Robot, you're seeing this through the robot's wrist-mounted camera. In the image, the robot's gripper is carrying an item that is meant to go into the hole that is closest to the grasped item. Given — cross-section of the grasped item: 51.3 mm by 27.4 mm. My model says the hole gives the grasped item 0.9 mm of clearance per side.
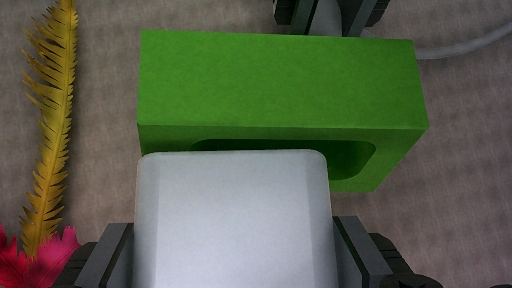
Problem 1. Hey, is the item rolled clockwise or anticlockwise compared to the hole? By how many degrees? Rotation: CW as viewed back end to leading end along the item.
anticlockwise, 5°
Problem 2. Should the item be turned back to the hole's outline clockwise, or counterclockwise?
clockwise
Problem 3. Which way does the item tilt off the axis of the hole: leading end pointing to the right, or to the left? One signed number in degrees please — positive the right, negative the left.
0
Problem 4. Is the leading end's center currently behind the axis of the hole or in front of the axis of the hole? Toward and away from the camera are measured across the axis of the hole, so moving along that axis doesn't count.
in front
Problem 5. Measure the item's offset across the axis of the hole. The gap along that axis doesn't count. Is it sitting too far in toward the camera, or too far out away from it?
Too far in toward the camera
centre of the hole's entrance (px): [279, 161]
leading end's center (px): [232, 167]
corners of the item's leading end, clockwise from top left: [134, 149], [328, 145], [315, 183], [148, 187]
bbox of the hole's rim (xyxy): [188, 138, 382, 180]
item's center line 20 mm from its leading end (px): [234, 236]
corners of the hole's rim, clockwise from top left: [189, 138], [382, 140], [353, 180], [188, 179]
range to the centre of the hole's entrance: 16.4 cm
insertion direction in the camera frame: [-0.04, -0.90, 0.43]
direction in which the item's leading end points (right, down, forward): [-0.04, -0.90, 0.43]
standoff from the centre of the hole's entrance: 3.0 mm
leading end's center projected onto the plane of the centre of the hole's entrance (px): [232, 158]
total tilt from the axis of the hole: 1°
